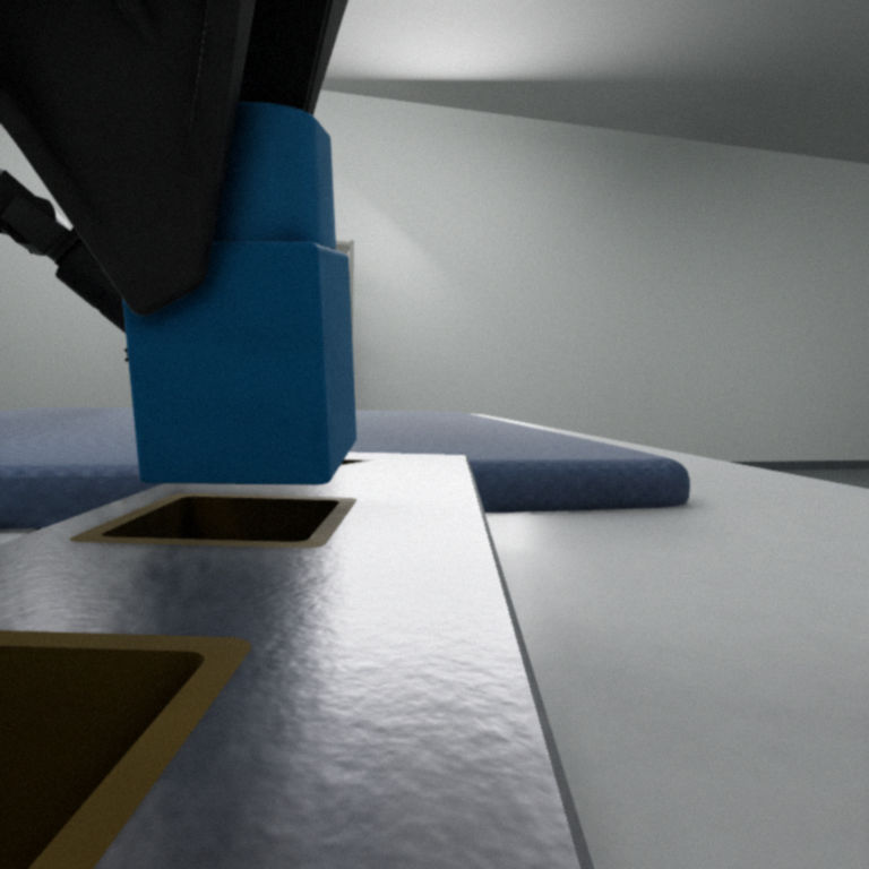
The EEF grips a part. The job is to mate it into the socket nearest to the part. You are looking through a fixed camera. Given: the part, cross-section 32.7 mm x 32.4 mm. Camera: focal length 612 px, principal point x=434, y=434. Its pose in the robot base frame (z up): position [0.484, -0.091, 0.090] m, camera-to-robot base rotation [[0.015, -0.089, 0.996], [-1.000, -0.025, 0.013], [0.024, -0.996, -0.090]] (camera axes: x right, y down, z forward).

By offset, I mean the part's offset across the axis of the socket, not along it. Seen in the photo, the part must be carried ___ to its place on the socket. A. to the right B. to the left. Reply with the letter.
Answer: B
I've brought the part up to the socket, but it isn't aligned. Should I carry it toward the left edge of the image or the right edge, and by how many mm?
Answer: The left edge, 4.6 mm
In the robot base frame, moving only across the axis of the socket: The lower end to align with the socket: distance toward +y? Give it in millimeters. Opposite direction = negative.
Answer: 3.8
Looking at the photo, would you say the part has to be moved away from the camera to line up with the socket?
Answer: No
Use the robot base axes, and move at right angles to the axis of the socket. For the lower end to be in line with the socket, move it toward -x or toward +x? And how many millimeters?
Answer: -x, 3.0 mm
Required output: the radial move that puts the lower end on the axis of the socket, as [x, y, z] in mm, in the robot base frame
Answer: [-3.0, 3.8, 0.0]
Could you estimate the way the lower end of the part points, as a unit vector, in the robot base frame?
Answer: [0.14, -0.02, -0.99]
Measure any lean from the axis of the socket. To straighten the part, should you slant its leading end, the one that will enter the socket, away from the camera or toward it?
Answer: toward
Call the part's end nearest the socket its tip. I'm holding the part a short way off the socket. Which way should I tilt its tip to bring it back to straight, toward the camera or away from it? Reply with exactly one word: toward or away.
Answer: toward
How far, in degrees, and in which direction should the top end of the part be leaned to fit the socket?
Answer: 4° to the right
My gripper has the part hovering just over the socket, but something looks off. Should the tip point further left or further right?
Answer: Further left.
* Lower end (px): x=261, y=458
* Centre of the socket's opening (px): x=236, y=515
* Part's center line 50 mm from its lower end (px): x=242, y=179
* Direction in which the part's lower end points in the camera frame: [0.00, 0.97, 0.23]
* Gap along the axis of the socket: 10.6 mm
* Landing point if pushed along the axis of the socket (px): x=261, y=512
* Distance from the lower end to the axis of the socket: 4.9 mm
